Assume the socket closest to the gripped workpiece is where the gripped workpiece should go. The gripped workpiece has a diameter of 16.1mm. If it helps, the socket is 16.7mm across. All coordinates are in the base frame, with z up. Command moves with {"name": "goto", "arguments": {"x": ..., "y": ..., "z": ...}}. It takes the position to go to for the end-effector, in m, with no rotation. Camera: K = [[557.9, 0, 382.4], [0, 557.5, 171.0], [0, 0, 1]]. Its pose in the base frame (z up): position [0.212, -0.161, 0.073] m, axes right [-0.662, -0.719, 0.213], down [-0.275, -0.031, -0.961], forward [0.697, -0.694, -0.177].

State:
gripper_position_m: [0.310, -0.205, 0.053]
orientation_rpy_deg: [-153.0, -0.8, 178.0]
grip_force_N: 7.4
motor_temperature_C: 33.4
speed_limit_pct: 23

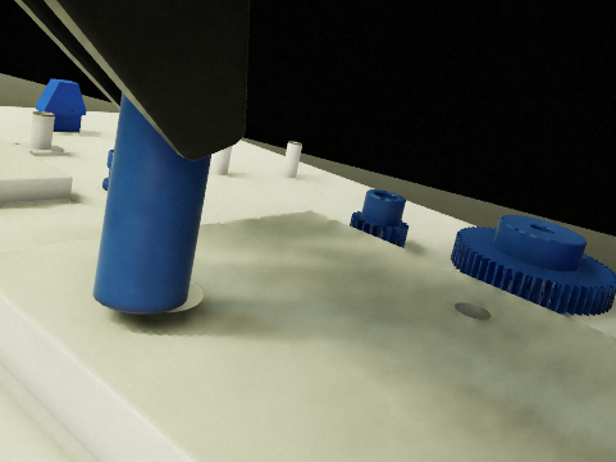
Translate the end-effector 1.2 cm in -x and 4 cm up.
{"name": "goto", "arguments": {"x": 0.298, "y": -0.205, "z": 0.093}}
